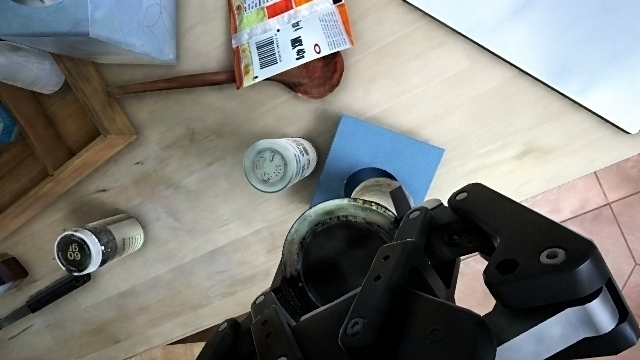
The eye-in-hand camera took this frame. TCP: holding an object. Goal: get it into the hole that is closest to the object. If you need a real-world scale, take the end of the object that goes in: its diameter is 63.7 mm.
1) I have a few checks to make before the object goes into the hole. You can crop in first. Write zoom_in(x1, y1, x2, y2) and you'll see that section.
zoom_in(270, 90, 540, 360)
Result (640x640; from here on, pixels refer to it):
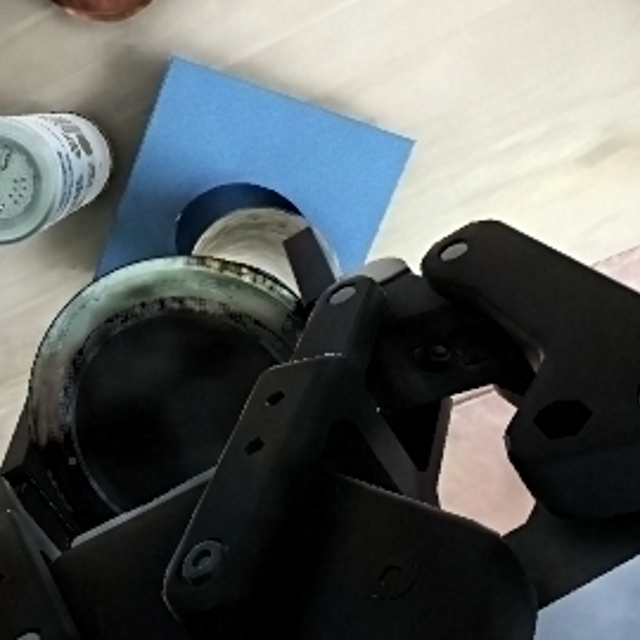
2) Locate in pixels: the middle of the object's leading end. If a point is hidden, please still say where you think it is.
(262, 280)
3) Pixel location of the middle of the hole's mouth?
(240, 254)
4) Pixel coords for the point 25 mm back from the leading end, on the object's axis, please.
(258, 289)
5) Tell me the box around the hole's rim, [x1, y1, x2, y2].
[168, 183, 315, 324]
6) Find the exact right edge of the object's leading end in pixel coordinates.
(341, 284)
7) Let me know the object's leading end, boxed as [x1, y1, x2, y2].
[187, 205, 341, 354]
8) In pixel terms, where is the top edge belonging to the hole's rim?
(242, 181)
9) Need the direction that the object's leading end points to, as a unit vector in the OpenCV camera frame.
[0.24, -0.06, 0.97]
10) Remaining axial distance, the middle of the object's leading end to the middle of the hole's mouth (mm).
Hard to tell when looking along the axis: probably 11 to 48 mm. A look from the side would settle it.
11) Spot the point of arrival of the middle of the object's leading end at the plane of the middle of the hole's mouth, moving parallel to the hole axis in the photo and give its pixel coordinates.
(262, 271)
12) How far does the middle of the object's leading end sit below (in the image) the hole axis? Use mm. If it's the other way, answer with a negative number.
+7
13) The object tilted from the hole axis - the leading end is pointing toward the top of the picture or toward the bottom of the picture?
down
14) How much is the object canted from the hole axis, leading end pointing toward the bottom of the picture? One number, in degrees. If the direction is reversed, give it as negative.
+4.1
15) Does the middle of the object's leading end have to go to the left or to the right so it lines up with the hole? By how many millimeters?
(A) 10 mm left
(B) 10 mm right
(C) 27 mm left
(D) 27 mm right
A
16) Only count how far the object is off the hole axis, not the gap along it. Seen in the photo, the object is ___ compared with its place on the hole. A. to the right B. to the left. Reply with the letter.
A
